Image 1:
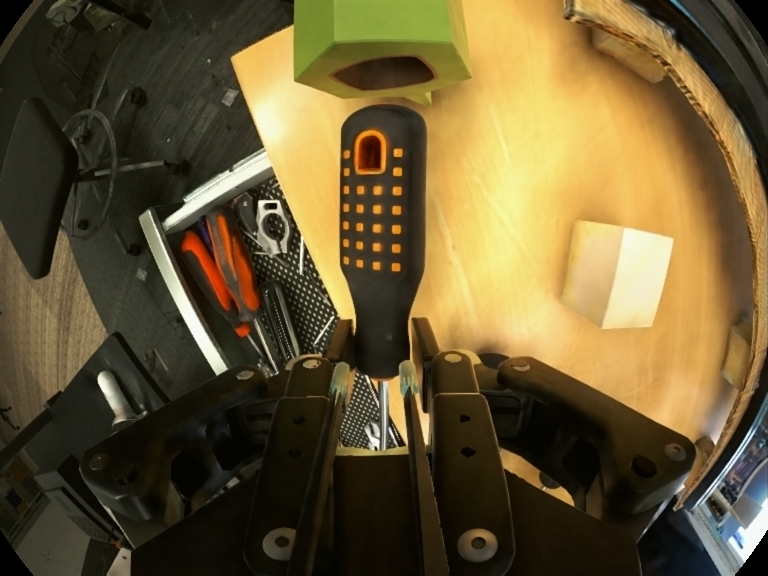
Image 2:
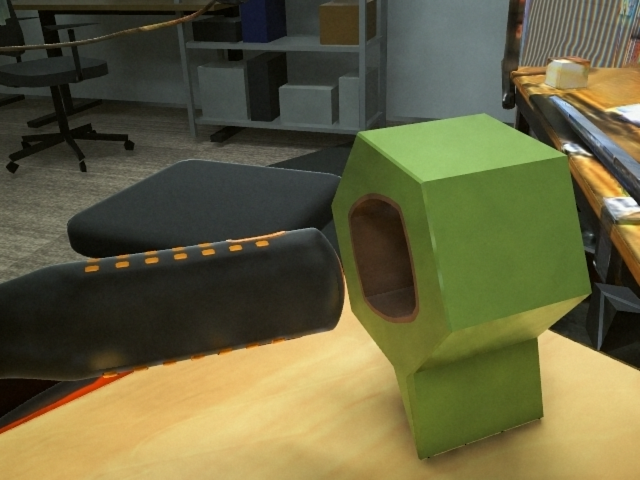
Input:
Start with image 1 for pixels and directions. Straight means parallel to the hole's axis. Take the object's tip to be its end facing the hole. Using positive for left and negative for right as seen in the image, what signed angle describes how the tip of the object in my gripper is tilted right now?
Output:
-4°
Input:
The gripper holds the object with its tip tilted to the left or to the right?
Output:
The tip is tilted to the right.
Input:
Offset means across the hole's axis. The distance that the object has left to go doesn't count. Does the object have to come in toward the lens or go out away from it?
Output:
in
